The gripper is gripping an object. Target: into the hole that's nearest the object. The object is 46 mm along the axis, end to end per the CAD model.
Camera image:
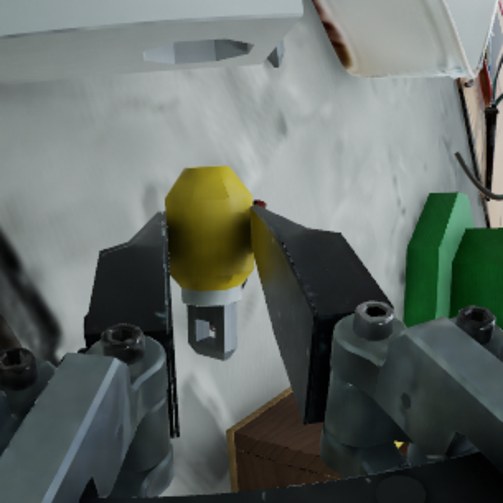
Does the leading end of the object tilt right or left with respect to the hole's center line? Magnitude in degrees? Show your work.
Leading end at x=206, y=166
30 mm back along its center line: x=211, y=292
If it were straight, that would be at x=214, y=292
The difference has a component of 3.7 px left
At about 4.21 px/mm, that's 3.7 / 4.21 = 0.9 mm
Its tail end leans asin(0.9 / 30) = 2° that way, so its leading end points right
=> Right, 2 degrees

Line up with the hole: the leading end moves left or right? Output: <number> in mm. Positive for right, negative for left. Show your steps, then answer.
Leading end at x=206, y=166, hole at x=197, y=52
Gap along the axis ≈ 26.5 mm
Pushed straight in, it lands at x=197, y=54
Its miss has a component of 0.3 px left
Scale that way ≈ 4.26 px/mm
Offset = 0.3 / 4.26 = 0.1 mm
=> 0.1
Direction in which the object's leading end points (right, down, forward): [-0.04, -1.00, -0.01]
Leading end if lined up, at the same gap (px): x=206, y=166
